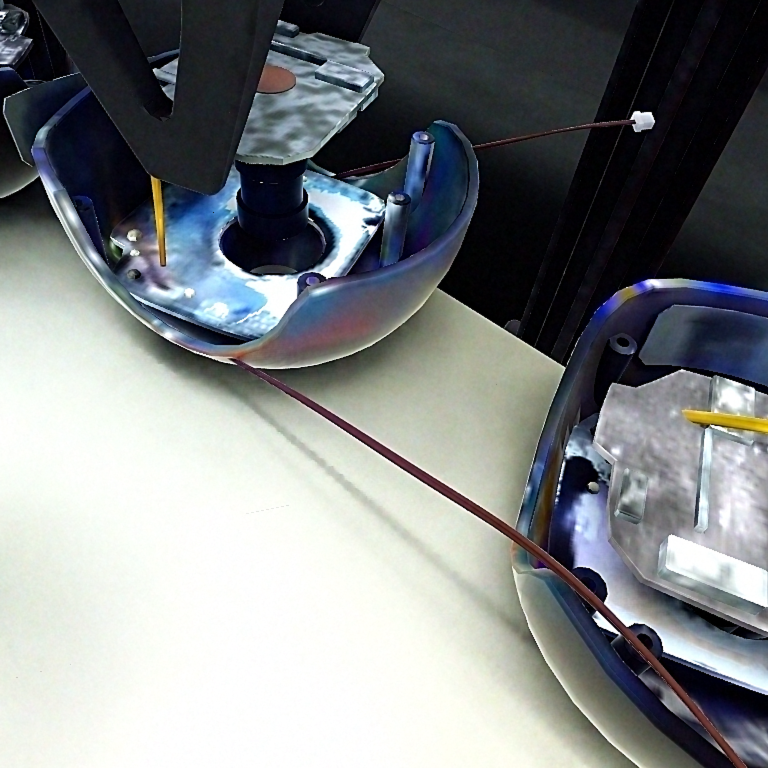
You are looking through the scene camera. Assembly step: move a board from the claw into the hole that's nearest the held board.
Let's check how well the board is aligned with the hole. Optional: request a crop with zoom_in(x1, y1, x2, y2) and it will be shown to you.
zoom_in(120, 40, 500, 420)
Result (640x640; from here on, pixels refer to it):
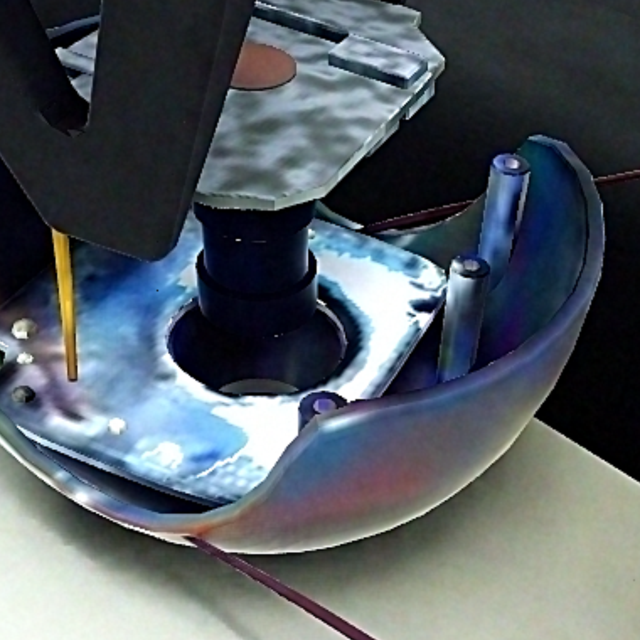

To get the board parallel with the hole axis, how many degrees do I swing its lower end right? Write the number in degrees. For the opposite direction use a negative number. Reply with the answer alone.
-1

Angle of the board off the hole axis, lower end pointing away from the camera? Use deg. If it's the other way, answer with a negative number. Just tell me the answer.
1

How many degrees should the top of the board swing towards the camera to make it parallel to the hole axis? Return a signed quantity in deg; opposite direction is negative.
-1

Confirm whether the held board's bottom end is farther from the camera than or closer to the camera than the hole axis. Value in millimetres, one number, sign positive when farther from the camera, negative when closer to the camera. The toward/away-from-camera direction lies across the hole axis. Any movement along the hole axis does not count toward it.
7.0

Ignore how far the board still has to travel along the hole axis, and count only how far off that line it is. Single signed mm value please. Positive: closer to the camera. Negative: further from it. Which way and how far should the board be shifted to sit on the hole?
7.0

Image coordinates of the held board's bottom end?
(258, 303)

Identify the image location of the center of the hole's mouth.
(257, 336)

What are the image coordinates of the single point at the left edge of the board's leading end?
(198, 303)

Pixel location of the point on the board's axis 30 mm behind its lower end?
(250, 94)

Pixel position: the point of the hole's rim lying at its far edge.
(256, 283)

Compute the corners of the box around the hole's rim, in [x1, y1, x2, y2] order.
[167, 284, 346, 395]

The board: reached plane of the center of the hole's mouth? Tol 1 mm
yes

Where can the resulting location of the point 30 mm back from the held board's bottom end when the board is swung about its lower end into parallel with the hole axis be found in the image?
(254, 93)

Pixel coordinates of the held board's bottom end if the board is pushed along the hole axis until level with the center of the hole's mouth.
(258, 304)
